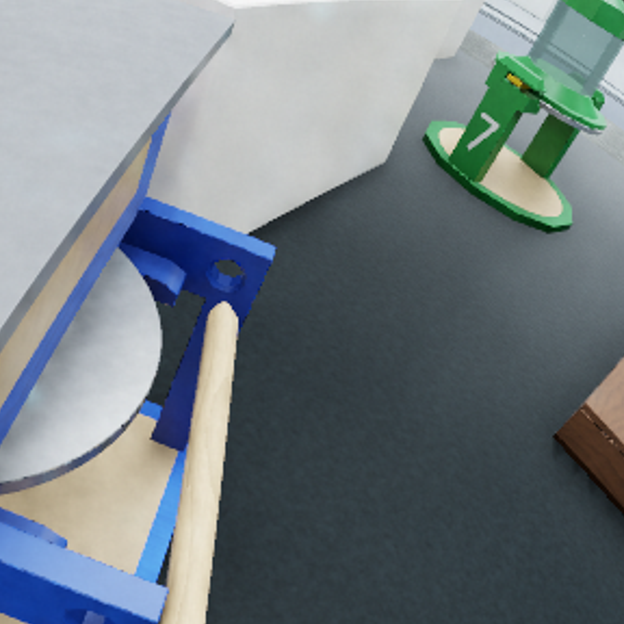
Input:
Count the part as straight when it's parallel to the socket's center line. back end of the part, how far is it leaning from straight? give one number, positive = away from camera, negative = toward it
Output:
-3°
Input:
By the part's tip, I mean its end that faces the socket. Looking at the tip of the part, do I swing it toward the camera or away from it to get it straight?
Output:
Toward
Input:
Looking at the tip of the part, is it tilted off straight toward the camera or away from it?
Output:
Away
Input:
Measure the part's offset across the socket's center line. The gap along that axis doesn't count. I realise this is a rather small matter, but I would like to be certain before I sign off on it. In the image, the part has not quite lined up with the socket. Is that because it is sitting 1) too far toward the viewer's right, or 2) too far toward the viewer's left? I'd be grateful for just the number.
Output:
1
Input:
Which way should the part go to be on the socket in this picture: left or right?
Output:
left
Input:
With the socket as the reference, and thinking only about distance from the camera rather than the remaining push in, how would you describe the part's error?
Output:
Closer to the camera than the target
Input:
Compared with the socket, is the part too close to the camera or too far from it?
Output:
Too close
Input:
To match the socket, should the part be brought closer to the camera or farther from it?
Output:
Farther
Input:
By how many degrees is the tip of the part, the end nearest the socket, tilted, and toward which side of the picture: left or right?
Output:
8° to the left
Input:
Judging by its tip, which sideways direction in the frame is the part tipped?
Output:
Left
